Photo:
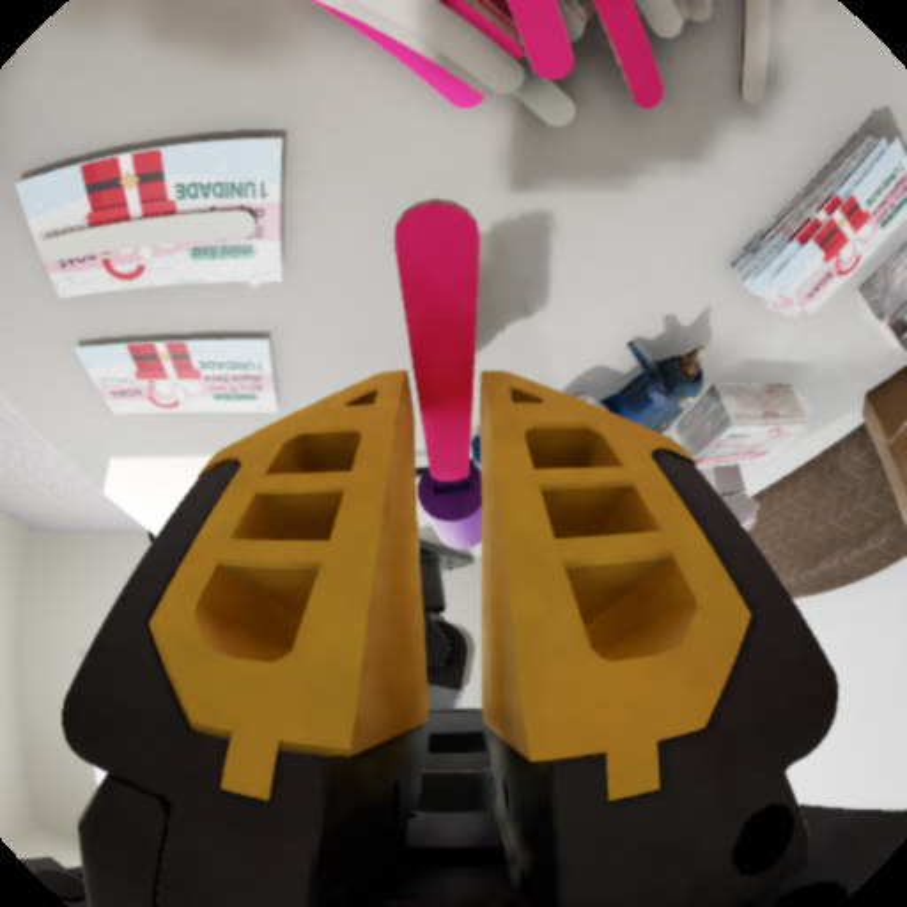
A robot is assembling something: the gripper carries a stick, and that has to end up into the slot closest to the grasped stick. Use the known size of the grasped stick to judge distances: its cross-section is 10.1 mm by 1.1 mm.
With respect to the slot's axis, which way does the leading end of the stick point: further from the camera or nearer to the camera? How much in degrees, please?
further, 2°

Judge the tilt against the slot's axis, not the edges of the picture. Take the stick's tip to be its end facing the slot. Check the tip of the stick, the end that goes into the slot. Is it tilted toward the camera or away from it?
Away from it

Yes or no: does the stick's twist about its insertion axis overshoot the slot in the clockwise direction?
Yes

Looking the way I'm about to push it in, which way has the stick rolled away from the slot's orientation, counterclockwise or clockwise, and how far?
Clockwise, 6°.

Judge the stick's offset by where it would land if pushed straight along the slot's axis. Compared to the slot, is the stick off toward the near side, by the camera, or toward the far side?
Toward the near side, 1.9 mm.

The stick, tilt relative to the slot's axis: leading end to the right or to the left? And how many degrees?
left, 5°

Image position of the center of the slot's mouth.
[451, 488]

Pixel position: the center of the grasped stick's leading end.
[450, 479]

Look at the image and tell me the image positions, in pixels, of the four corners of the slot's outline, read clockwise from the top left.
[431, 487], [469, 480], [471, 489], [432, 495]

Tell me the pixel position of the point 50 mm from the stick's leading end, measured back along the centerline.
[443, 367]

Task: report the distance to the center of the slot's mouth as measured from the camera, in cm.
12.3 cm

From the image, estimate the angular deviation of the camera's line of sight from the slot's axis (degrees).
22°

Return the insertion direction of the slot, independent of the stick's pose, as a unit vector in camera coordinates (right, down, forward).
[0.11, 0.44, 0.89]

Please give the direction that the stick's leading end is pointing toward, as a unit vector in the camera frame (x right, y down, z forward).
[0.01, 0.43, 0.90]

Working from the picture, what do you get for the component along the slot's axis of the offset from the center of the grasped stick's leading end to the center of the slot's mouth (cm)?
1.09 cm

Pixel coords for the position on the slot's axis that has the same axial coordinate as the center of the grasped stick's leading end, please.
[447, 474]

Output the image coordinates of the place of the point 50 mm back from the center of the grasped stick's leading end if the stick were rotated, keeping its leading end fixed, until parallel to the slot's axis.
[416, 366]

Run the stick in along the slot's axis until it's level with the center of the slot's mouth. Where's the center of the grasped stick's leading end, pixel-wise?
[454, 493]
